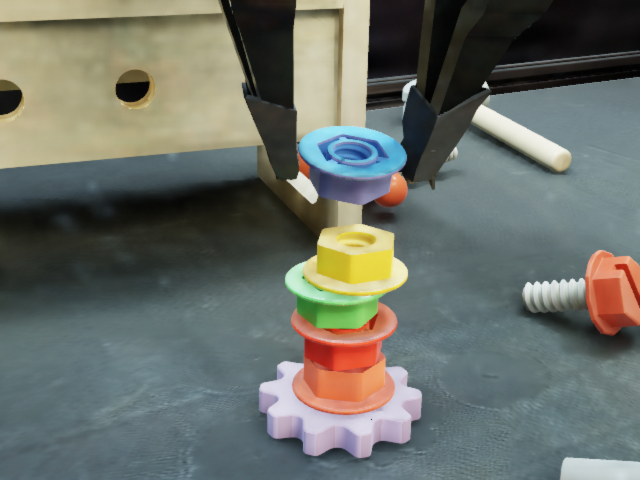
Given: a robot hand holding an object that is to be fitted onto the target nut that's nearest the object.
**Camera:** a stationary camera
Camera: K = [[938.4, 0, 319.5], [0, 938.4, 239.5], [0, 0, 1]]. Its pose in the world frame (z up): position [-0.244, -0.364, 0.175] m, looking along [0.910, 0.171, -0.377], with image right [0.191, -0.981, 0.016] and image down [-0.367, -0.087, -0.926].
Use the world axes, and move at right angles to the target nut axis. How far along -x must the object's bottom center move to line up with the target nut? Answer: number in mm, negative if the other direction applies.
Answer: 8.6

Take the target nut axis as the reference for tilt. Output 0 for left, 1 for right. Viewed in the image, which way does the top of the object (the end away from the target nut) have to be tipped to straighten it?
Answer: 0

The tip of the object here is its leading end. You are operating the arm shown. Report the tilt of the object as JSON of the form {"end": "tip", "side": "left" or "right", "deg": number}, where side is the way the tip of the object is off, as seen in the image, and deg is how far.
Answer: {"end": "tip", "side": "left", "deg": 4}

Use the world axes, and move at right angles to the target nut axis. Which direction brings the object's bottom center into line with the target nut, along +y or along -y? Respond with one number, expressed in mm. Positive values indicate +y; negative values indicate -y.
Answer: -4.3

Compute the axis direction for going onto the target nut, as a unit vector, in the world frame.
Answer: [0.00, 0.00, -1.00]

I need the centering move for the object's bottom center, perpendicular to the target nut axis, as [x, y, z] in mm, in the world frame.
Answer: [-8.6, -4.3, 0.0]

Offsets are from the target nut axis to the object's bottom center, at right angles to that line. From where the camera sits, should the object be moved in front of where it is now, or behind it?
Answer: in front

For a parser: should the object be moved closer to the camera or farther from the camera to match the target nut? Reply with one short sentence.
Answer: It should be moved closer to the camera.

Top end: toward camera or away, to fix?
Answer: away

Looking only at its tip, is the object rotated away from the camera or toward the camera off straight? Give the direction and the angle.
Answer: Away from the camera, 10°
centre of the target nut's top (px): (356, 238)
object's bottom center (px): (348, 184)
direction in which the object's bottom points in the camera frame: [-0.09, 0.84, 0.54]
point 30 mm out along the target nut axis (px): (359, 148)
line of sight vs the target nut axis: 68°
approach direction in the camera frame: [-0.02, 0.93, 0.38]
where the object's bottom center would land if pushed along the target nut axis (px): (347, 227)
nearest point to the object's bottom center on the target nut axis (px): (357, 193)
